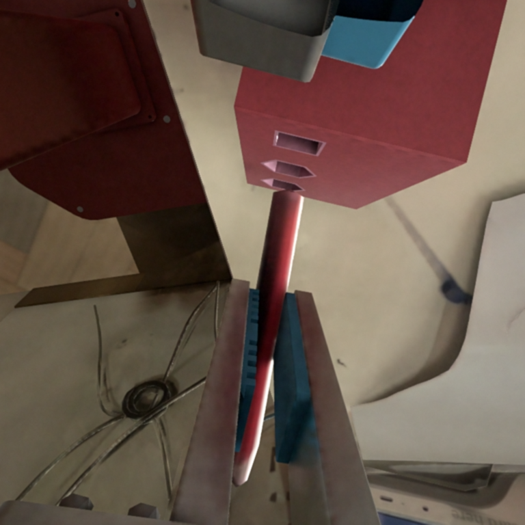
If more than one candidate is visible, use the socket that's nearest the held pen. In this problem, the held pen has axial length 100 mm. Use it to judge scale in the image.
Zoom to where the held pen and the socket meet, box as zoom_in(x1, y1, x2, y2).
zoom_in(220, 100, 390, 270)
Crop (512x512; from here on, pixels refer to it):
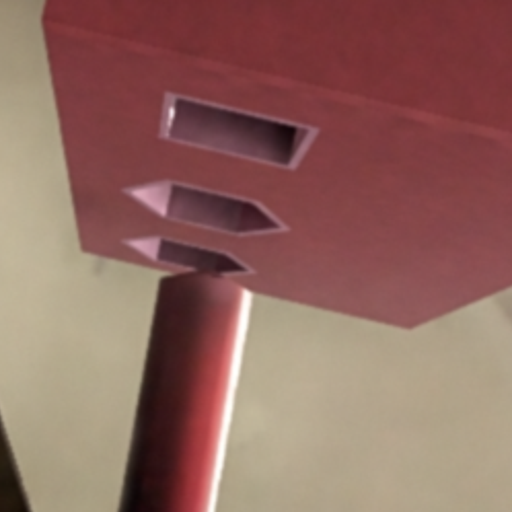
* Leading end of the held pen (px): (208, 267)
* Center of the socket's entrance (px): (206, 209)
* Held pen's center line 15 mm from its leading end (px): (185, 400)
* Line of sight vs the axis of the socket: 77°
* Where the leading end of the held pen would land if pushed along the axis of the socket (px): (218, 225)

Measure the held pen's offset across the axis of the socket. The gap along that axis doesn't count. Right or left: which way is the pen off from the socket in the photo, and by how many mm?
Right, 2 mm

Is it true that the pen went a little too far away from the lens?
Yes

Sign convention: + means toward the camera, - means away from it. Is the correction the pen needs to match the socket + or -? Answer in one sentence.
The correction is +.

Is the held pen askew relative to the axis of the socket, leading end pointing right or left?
Left
